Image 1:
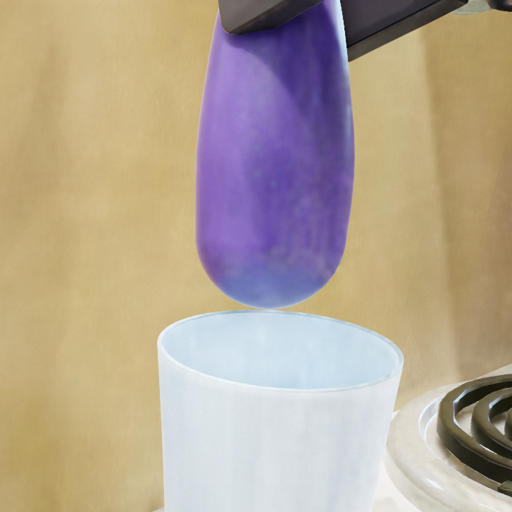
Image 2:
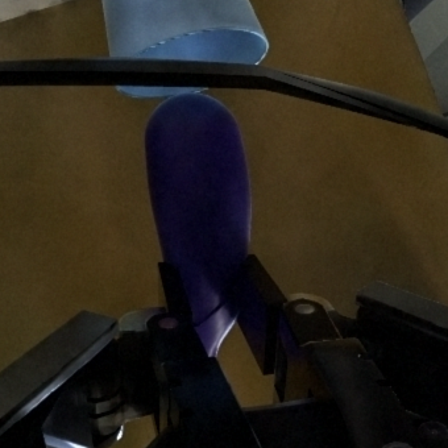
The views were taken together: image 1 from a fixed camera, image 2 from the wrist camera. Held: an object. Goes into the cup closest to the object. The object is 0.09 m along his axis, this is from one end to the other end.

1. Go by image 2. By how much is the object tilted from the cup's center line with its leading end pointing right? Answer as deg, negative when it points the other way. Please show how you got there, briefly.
Leading end at [185, 93]
50 mm back along its center line: [205, 252]
If it were straight, that would be at [225, 249]
The difference has a component of 21.0 px left
At about 3.29 px/mm, that's 21.0 / 3.29 = 6.4 mm
Its back end leans asin(6.4 / 50) = 7° that way, so its leading end points right
So: 7

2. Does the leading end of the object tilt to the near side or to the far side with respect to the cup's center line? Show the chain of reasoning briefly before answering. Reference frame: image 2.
If it were straight, the object would be seen about 71° from end-on
It's seen about 81° from end-on
Its back end leans 81 - 71 = 10° to the far side, so its leading end points to the near side
So: near side

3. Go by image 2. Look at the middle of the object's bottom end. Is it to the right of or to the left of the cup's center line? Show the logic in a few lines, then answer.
Leading end at [185, 93], cup at [192, 66]
Gap along the axis ≈ 5.0 mm
Pushed straight in, it lands at [181, 78]
Its miss has a component of 13.3 px left
Scale that way ≈ 3.23 px/mm
Offset = 13.3 / 3.23 = 4.1 mm
So: left

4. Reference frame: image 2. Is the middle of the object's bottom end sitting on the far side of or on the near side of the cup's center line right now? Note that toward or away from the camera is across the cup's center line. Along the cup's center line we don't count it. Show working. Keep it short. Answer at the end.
Image 2: leading end at [185, 93], cup at [192, 66]
Image 1: leading end at [267, 309], cup at [282, 346]
Let g be the gap along the axis, d the offset away from image 2's camera, and s the offset to the right in image 2
s ≈ -4.1 mm
In image 2 it looks 7.4 mm out along the axis: 0.93 g + 0.36 d = 7.4
In image 1 it looks -3.7 mm across the axis (right is positive): -0.8 d - 0.6 s = -3.7
Solving: g = 5.0 mm, d = 7.7 mm
So: far side
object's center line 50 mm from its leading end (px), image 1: [275, 56]
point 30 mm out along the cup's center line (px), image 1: [295, 196]
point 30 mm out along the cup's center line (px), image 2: [217, 161]
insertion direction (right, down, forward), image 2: [-0.22, -0.95, 0.20]
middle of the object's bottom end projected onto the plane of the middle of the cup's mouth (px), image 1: [265, 332]

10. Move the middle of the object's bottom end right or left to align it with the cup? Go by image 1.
right
